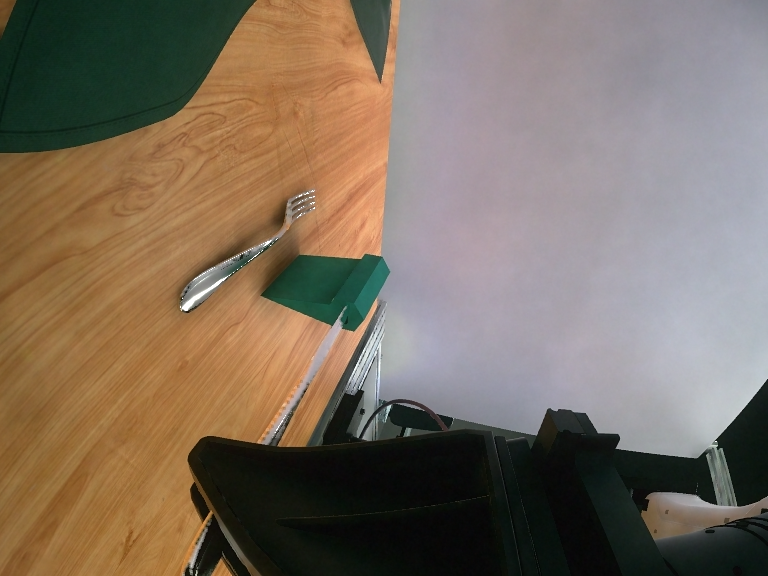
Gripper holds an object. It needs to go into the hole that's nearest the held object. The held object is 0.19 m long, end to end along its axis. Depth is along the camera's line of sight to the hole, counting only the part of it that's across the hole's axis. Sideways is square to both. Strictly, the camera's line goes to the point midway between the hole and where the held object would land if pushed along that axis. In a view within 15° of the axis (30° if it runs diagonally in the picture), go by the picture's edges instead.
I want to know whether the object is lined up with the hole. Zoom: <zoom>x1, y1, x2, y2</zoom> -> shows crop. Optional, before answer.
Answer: <zoom>290, 260, 390, 360</zoom>
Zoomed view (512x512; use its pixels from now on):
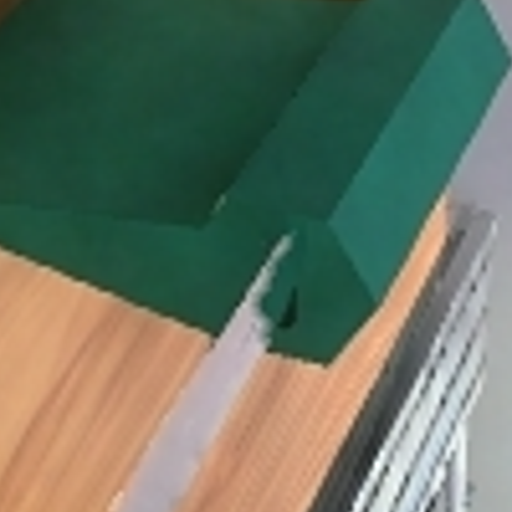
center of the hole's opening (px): [277, 284]
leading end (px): [303, 242]
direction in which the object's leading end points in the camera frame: [0.12, -0.29, 0.95]
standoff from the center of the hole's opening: 1.8 mm
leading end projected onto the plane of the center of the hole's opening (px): [308, 234]

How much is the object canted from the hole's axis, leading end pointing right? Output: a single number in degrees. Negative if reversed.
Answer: 0

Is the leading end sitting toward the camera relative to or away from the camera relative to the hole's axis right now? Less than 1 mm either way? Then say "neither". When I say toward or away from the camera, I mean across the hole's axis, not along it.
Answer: toward

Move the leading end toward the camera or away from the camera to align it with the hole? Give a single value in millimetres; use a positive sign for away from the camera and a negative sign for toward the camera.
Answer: +10.1

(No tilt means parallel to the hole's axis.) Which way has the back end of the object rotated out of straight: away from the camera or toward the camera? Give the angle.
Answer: Toward the camera, 19°
